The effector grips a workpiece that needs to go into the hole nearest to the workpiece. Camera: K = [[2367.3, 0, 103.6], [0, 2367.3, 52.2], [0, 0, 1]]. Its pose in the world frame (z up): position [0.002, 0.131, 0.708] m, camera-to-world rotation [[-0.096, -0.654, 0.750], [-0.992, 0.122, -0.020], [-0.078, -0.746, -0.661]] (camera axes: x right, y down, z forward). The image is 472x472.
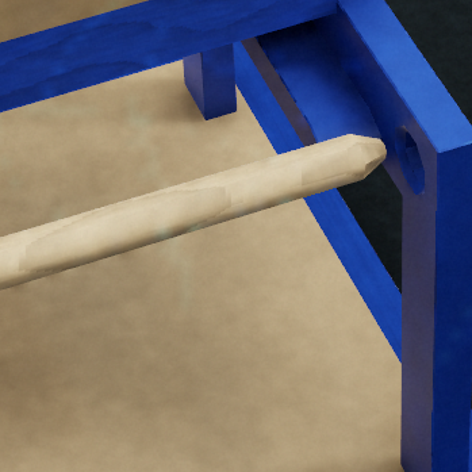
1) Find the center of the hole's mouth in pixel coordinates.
(410, 159)
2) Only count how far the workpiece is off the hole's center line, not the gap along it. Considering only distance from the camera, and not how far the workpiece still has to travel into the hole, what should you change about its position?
Move it closer to the camera
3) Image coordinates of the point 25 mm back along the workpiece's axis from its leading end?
(255, 187)
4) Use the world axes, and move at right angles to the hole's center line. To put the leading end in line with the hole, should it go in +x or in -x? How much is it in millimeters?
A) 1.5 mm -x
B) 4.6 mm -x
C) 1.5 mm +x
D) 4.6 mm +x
B
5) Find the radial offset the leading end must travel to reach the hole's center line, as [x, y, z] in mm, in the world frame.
[-4.6, -1.1, 0.3]
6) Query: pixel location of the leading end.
(382, 148)
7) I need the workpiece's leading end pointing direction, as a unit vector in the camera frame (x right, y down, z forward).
[0.89, -0.24, 0.38]
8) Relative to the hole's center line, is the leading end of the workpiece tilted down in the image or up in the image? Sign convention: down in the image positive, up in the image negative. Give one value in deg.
0
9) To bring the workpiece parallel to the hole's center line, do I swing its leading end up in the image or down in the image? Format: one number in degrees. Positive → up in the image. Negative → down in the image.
0
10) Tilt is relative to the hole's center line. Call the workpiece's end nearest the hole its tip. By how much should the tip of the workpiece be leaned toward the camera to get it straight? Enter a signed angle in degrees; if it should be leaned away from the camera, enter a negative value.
12°
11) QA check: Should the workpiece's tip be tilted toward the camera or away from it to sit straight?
The tip should be tilted 12° toward the camera.
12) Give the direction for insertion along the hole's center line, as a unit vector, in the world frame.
[0.23, -0.97, 0.01]
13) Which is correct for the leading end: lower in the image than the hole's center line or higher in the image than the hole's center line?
Higher
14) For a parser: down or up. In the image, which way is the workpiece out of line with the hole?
up
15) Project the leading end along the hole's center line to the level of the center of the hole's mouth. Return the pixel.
(398, 143)
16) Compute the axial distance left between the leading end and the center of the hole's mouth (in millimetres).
3.2
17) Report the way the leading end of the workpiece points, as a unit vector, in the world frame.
[0.36, -0.92, -0.14]
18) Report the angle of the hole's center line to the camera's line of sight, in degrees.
73
